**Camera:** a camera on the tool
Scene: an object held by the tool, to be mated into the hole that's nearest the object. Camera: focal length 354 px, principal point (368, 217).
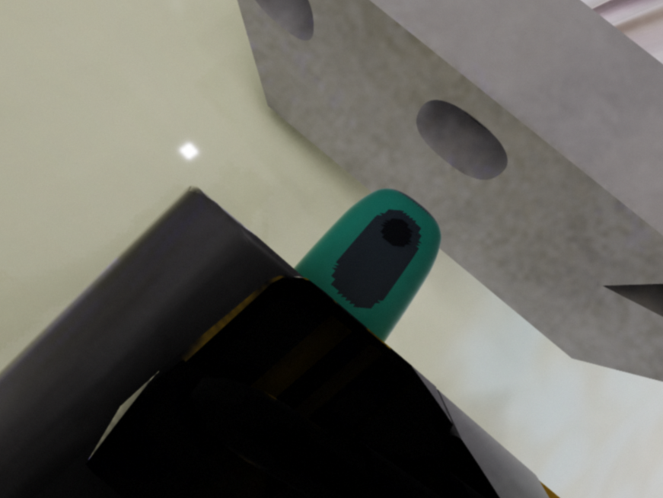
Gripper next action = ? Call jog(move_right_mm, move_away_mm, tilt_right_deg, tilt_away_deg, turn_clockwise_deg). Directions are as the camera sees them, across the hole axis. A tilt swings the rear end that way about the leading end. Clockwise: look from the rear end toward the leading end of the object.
jog(-1.9, 2.4, -1, 2, 0)
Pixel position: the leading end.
(414, 206)
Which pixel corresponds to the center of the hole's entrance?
(458, 142)
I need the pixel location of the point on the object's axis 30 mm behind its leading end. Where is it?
(348, 291)
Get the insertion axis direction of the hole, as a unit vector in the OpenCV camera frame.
[0.63, -0.74, 0.24]
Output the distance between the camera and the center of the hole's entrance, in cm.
11.5 cm
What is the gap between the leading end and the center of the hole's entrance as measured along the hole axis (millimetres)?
26.2 mm
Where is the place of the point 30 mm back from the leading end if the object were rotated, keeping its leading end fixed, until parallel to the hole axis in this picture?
(346, 290)
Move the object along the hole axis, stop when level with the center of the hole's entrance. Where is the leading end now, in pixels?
(466, 143)
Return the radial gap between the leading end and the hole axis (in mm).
3.1 mm
